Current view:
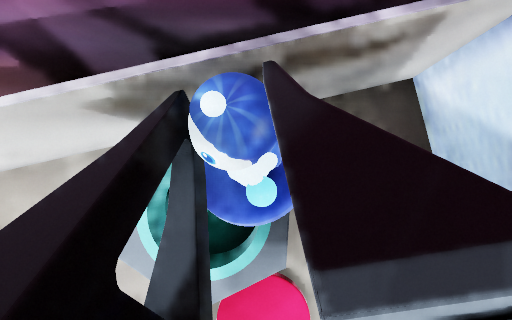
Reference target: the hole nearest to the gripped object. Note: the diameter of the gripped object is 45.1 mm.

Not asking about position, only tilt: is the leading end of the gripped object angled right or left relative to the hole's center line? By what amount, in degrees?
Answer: 10 deg right
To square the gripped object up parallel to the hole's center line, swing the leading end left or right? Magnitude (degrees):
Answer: 10 deg left
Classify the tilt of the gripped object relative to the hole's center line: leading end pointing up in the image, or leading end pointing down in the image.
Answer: Down
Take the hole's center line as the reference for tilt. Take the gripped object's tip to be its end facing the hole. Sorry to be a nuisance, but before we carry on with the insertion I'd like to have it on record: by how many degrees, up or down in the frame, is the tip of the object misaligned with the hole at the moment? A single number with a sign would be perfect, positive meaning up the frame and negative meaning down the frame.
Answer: -16°
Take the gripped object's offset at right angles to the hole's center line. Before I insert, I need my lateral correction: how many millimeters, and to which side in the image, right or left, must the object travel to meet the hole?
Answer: 19.8 mm, left
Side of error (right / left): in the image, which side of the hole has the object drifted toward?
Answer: Right
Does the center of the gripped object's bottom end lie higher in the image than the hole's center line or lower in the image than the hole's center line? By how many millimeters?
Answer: 18.3 mm higher
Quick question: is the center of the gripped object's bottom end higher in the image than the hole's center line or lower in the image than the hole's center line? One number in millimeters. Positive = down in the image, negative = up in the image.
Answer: -18.3
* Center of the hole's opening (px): (203, 212)
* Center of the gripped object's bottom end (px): (251, 166)
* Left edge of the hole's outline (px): (146, 212)
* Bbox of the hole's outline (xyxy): [147, 155, 260, 269]
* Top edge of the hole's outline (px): (204, 155)
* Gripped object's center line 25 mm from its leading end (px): (235, 143)
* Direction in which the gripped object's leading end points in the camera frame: [0.18, 0.32, 0.93]
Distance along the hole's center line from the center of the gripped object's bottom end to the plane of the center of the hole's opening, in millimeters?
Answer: Hard to tell from nearly end-on: roughly 1 to 16 mm. A look from the side would settle it.
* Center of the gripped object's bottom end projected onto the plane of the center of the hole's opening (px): (251, 167)
